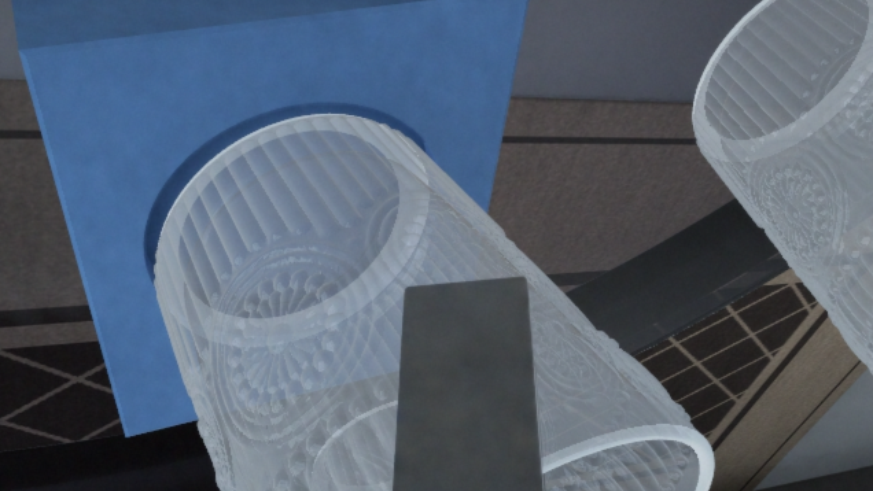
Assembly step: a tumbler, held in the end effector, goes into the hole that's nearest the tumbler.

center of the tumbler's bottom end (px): [294, 231]
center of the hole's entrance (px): [300, 232]
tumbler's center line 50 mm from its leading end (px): [390, 387]
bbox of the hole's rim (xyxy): [144, 102, 441, 335]
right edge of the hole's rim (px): [441, 175]
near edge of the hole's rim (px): [253, 116]
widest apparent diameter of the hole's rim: 308 px
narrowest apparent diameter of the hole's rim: 219 px
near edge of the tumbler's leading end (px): [251, 127]
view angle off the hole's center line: 45 degrees
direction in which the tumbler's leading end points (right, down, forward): [-0.45, -0.66, 0.61]
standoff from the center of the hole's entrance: 6.0 mm
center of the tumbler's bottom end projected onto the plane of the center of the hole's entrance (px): [287, 214]
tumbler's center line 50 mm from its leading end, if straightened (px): [363, 400]
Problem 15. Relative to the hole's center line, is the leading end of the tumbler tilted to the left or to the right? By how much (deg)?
left, 7 degrees
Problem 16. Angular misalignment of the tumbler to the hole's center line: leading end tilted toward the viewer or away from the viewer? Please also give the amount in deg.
0 degrees
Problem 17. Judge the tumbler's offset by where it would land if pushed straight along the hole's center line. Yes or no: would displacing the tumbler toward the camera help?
No
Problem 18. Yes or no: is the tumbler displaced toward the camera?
Yes
